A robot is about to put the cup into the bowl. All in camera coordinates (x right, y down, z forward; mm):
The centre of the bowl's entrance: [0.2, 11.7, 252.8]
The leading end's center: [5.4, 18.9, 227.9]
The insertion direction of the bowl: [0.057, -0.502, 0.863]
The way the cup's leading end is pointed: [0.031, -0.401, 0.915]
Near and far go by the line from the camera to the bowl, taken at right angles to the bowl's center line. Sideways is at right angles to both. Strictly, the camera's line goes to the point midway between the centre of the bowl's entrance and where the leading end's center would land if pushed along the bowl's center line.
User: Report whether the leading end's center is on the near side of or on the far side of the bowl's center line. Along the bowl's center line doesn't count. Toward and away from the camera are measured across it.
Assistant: near side

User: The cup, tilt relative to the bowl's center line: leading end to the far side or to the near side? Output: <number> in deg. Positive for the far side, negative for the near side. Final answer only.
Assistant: 7

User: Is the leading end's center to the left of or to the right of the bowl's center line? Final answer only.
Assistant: right

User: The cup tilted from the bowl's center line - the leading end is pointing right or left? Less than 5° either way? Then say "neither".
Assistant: neither
